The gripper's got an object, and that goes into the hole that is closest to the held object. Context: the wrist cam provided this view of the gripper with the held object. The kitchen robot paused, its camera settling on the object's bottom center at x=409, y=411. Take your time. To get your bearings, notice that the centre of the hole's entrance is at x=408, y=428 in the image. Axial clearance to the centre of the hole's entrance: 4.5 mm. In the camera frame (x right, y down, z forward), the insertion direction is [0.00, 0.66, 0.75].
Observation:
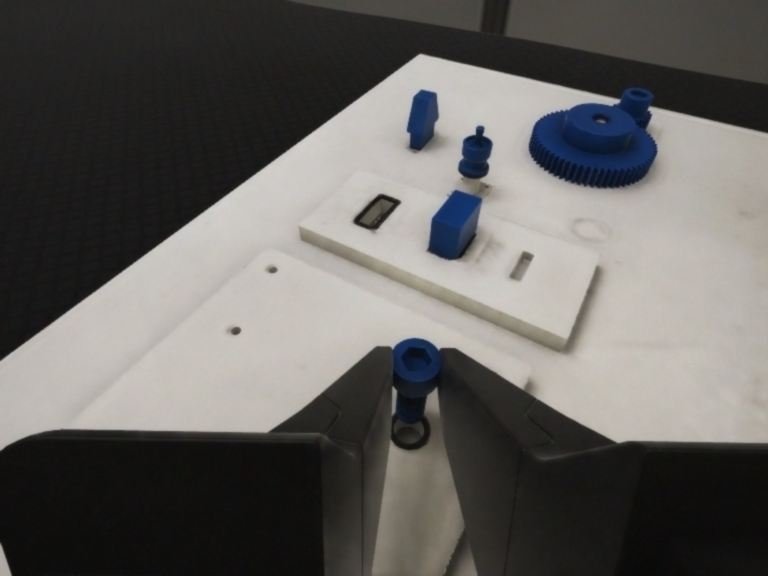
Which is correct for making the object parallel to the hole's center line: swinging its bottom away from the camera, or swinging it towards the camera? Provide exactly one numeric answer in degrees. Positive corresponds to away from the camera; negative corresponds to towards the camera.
0
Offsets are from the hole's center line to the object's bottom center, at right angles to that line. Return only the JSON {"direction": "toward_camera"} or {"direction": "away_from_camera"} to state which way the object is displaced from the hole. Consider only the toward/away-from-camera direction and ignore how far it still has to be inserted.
{"direction": "away_from_camera"}
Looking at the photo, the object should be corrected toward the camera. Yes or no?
Yes
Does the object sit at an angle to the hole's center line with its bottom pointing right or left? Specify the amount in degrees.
1° left
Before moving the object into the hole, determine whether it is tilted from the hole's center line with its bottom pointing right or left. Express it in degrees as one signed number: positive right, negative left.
-1
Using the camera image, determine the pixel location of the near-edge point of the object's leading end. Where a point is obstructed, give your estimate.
x=408, y=424
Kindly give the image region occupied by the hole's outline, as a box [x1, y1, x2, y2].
[393, 414, 424, 443]
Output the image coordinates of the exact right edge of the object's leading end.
x=423, y=413
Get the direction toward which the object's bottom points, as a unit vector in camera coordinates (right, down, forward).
[-0.01, 0.66, 0.75]
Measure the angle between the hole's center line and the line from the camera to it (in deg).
24
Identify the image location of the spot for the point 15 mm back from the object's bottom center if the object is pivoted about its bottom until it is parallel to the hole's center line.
x=412, y=385
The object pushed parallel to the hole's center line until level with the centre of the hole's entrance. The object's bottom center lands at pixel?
x=409, y=418
